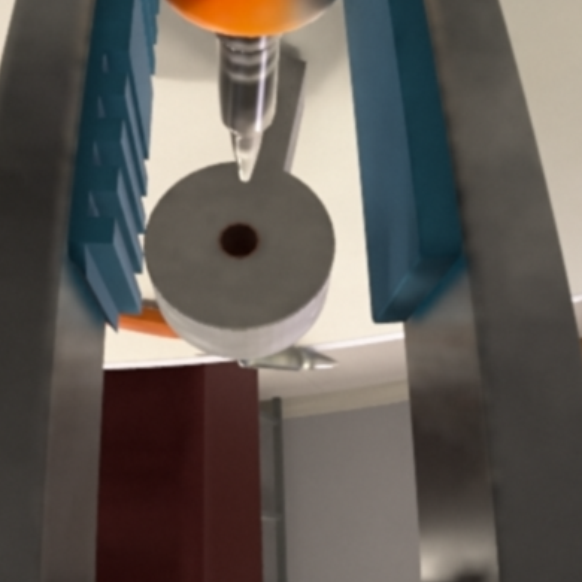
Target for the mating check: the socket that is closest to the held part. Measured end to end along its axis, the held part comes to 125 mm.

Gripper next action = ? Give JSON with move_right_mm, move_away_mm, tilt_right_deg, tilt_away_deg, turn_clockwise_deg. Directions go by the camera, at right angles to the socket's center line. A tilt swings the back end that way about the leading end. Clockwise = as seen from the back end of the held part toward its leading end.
{"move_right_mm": -1.6, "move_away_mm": 5.3, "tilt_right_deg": -2, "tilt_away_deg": -3, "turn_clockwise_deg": 0}
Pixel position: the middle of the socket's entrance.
(239, 240)
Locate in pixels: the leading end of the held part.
(245, 177)
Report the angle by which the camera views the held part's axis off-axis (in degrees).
32.5°
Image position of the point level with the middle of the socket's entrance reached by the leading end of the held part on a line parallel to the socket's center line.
(248, 264)
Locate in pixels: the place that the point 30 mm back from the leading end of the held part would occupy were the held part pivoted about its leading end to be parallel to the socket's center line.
(241, 61)
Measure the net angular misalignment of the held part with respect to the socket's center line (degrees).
3.2°
